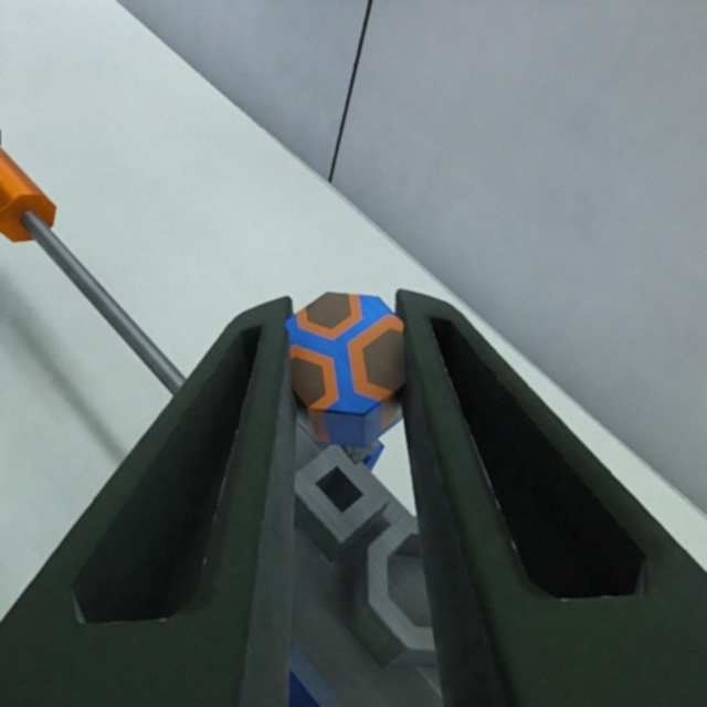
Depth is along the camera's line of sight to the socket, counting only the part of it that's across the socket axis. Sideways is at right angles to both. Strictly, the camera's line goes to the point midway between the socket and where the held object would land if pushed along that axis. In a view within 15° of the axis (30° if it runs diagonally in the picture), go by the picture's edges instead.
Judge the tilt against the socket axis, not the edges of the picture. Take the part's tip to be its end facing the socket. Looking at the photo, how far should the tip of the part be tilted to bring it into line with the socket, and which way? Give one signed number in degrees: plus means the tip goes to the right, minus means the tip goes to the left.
-7°

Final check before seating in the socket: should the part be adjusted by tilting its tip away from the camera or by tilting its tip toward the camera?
It should be adjusted by tilting its tip 19° toward the camera.

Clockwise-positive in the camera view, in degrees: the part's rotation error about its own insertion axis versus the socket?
5°

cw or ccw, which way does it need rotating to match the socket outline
ccw

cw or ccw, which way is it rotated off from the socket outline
cw

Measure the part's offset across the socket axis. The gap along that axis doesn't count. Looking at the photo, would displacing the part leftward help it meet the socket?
No

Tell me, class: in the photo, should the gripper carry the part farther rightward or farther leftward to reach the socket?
It should carry it farther rightward.

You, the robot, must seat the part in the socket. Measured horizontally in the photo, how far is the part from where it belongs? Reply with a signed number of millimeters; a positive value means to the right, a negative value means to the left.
-1.5 mm

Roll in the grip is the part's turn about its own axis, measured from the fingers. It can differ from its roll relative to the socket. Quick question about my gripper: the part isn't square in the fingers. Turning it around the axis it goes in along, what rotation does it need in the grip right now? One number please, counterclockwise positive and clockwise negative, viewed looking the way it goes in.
-35°

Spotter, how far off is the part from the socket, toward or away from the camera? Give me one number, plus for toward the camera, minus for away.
+0.9 mm
